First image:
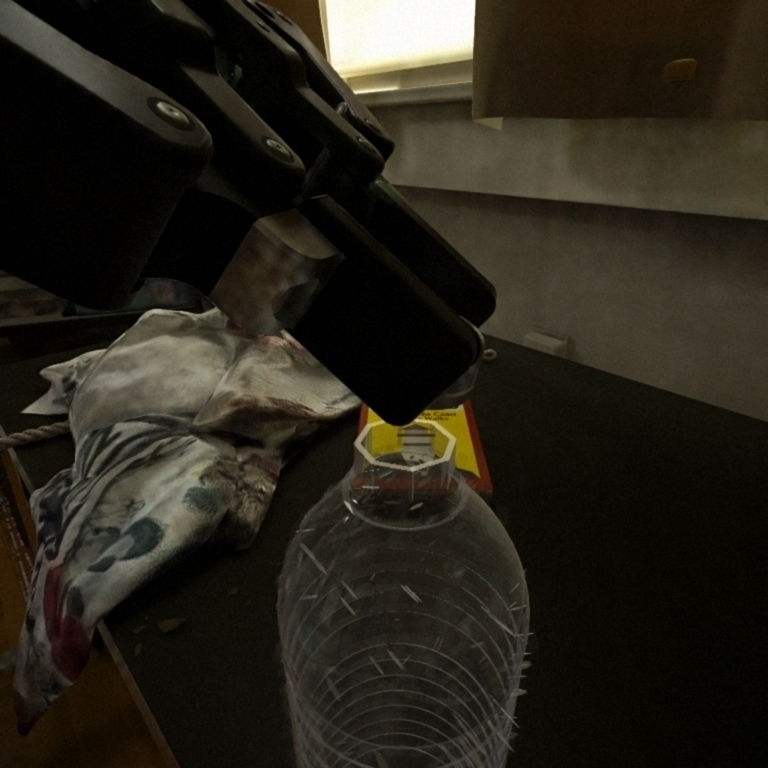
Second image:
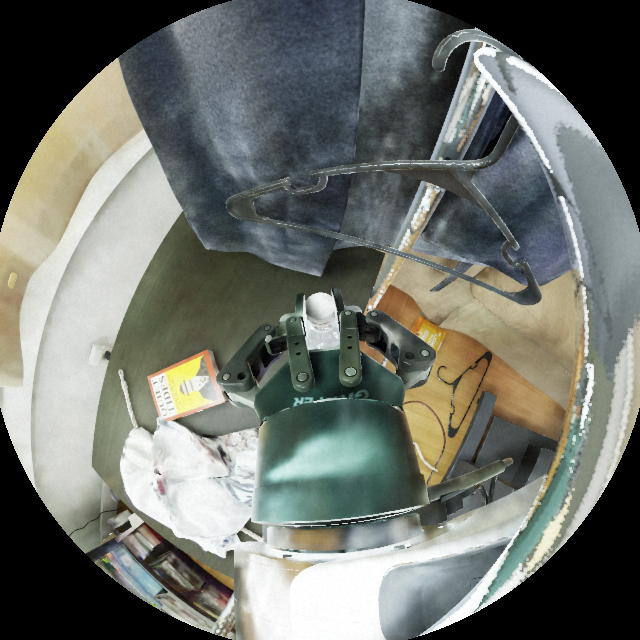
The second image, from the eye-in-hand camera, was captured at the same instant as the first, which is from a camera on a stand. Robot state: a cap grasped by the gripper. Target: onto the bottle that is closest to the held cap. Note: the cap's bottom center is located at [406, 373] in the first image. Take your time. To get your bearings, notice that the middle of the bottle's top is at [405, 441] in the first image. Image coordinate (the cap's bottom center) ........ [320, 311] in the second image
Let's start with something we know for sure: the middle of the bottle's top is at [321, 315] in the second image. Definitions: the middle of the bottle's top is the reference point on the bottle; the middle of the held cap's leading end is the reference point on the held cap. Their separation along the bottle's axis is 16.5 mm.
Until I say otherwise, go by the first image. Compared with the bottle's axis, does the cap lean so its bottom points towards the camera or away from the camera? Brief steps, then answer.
Bottom at [406, 373]
10 mm back along its center line: [417, 330]
If it were straight, that would be at [407, 328]
The difference has a component of 0.8 px towards the camera
At about 1.67 px/mm, that's 0.8 / 1.67 = 0.5 mm
Its back end leans asin(0.5 / 10) = 3° that way, so its bottom points away from the camera
Final answer: Away
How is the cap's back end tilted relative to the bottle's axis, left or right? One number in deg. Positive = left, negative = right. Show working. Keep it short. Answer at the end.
Bottom at [406, 373]
10 mm back along its center line: [417, 330]
If it were straight, that would be at [407, 328]
The difference has a component of 10.9 px right
At about 4.95 px/mm, that's 10.9 / 4.95 = 2.2 mm
Its back end leans asin(2.2 / 10) = 13° that way, so its bottom points left
Final answer: -13
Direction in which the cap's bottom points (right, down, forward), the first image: [-0.22, 0.85, 0.47]
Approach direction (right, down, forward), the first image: [0.00, 0.90, 0.43]
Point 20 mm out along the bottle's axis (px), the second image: [321, 310]
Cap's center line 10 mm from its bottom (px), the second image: [320, 306]
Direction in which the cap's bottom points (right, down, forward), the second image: [0.08, 0.44, 0.90]
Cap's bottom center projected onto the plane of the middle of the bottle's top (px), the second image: [321, 316]
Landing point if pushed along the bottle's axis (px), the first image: [404, 440]
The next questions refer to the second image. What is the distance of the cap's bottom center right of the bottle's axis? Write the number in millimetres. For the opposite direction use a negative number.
-0.2
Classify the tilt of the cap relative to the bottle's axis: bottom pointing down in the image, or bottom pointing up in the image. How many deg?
Down, 13°
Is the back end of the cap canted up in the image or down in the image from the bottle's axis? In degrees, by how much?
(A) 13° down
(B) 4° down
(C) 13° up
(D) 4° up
C
